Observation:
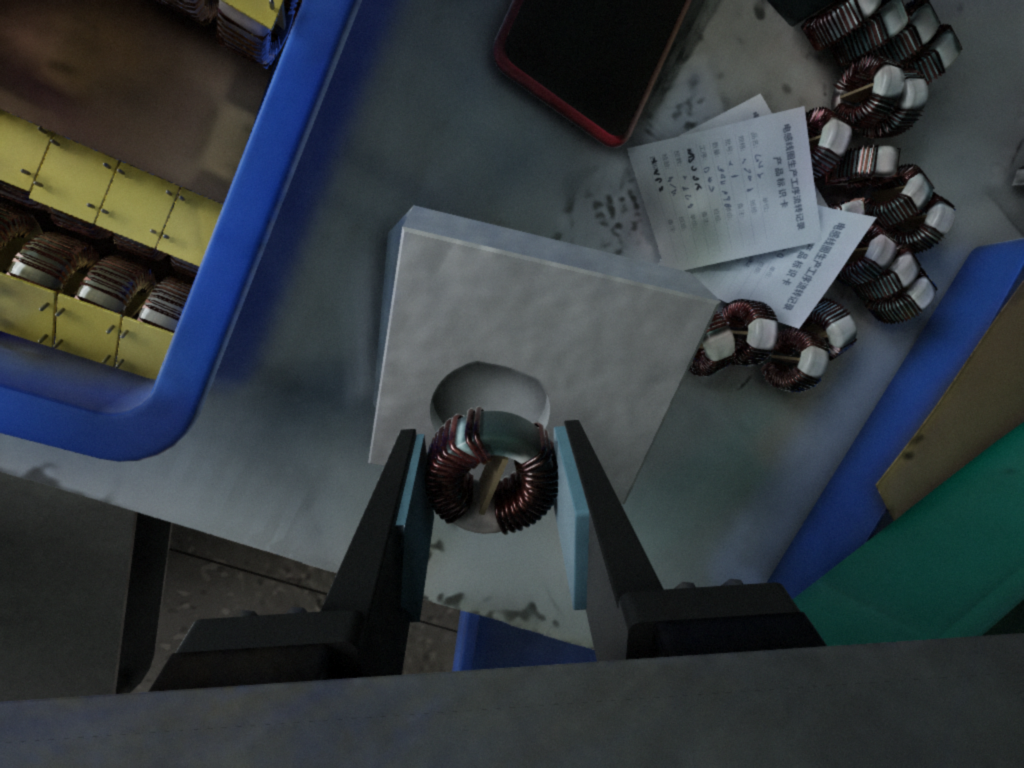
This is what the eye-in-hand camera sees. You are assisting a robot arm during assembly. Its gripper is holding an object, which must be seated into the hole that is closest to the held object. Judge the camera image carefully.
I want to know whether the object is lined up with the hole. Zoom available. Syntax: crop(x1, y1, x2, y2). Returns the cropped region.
crop(350, 250, 660, 560)
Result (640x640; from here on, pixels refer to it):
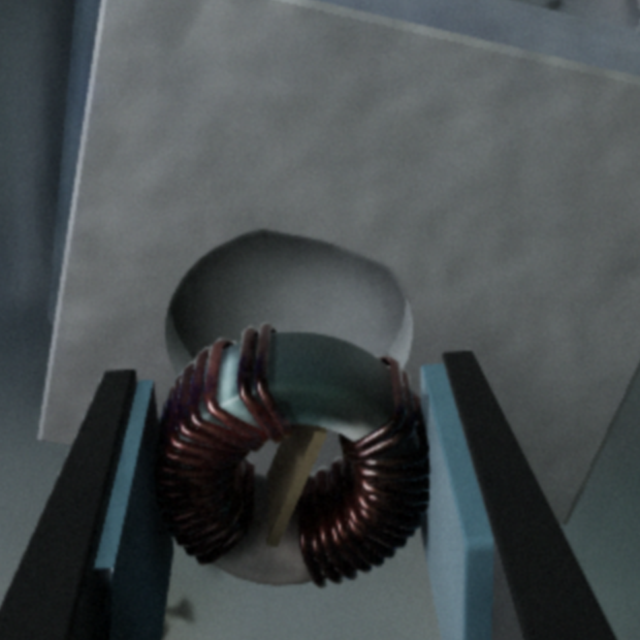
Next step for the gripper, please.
Move the object 0.005 m further from the camera. Then push it straight in.
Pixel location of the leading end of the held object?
[292, 417]
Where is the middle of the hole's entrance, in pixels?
[289, 336]
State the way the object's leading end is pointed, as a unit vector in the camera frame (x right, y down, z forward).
[-0.05, -0.52, 0.85]
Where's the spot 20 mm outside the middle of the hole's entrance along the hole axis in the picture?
[291, 409]
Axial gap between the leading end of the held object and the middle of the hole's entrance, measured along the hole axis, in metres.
0.029 m
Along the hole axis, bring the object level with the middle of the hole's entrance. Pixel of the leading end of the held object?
[290, 308]
